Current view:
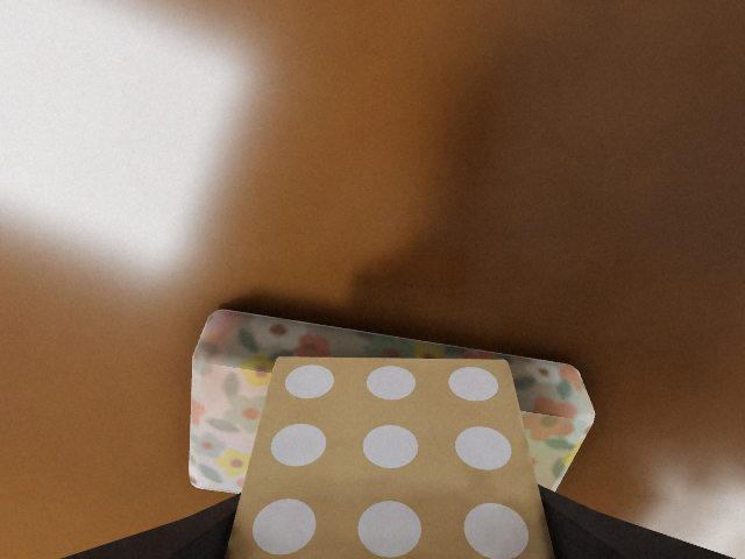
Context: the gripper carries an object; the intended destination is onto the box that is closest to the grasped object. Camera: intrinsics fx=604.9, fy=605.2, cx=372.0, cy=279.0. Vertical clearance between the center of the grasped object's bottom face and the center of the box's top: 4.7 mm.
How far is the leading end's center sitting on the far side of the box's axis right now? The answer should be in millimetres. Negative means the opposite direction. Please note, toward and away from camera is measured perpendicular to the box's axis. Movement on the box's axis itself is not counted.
-12.7
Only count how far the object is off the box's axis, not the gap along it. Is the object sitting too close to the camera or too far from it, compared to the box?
Too close
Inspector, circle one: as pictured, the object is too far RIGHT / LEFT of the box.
Right
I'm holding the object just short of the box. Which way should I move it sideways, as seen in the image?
Left.
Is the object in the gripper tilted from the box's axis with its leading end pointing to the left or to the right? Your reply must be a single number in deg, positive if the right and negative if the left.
+1
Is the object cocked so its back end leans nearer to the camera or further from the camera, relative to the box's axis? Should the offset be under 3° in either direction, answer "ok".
ok
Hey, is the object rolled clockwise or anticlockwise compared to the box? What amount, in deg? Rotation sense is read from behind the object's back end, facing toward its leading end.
Anticlockwise, 11°
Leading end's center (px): x=390, y=436
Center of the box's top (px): x=382, y=455
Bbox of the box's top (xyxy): [187, 353, 600, 536]
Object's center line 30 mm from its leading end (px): x=389, y=542
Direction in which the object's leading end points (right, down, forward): [0.03, -0.55, 0.84]
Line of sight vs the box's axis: 49°
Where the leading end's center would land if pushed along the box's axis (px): x=390, y=422
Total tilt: 1°
